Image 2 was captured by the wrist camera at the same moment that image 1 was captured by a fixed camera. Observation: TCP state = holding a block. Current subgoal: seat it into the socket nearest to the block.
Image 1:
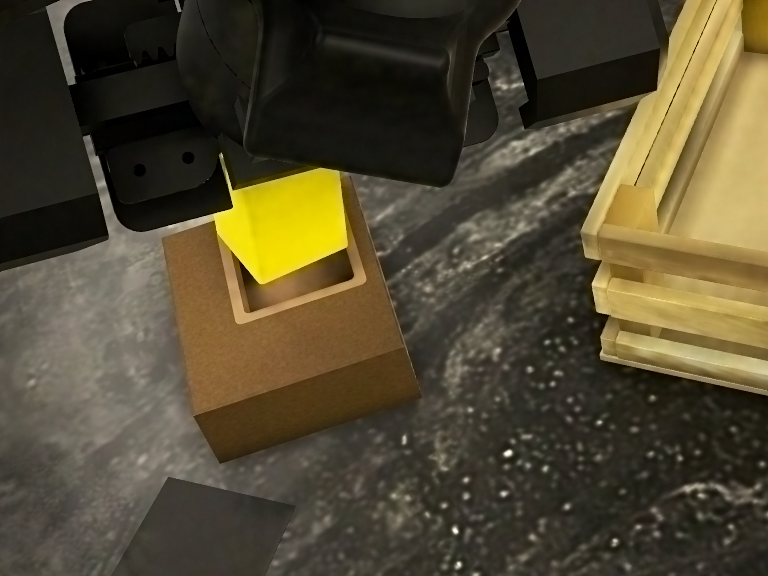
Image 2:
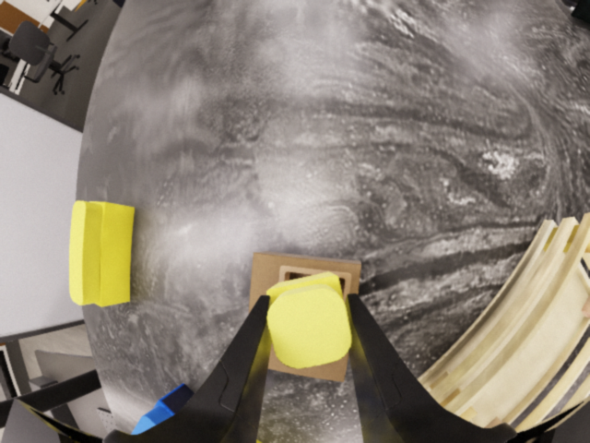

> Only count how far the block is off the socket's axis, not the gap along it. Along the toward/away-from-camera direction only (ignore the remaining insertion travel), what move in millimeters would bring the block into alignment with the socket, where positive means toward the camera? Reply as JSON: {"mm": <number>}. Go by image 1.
{"mm": 2}

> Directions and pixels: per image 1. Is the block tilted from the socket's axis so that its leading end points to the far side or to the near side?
Near side

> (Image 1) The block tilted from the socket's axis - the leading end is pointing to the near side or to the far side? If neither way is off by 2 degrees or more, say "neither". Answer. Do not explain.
Near side

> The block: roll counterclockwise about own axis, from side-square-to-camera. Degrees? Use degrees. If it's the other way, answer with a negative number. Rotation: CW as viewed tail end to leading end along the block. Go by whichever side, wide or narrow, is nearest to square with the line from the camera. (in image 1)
22

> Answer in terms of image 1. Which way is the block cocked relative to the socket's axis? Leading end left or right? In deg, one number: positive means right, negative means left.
-10

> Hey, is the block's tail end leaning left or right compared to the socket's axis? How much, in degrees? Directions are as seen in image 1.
10 degrees right

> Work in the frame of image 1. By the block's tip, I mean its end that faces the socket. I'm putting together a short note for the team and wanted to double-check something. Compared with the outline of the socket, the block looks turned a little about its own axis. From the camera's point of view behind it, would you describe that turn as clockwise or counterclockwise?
Counterclockwise

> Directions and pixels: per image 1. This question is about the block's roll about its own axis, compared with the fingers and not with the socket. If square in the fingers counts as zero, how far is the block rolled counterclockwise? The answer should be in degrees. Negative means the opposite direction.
11

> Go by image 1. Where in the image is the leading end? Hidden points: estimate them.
[281, 239]

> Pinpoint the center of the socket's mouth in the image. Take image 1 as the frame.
[289, 256]

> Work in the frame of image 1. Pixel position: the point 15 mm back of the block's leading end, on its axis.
[276, 202]

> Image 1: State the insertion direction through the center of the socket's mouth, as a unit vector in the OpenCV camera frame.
[0.22, 0.63, 0.74]

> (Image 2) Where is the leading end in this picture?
[309, 303]

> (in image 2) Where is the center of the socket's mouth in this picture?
[311, 304]

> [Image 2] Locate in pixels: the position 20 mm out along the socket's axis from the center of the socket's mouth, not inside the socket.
[305, 313]

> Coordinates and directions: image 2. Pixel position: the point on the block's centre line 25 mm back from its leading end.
[309, 312]

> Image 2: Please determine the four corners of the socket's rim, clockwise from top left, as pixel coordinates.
[285, 271], [345, 278], [337, 336], [279, 327]

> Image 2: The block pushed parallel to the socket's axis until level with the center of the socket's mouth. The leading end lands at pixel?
[311, 301]

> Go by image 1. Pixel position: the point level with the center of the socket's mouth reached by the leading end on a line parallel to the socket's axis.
[287, 252]

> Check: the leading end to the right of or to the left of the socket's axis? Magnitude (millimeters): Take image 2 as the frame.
0 mm
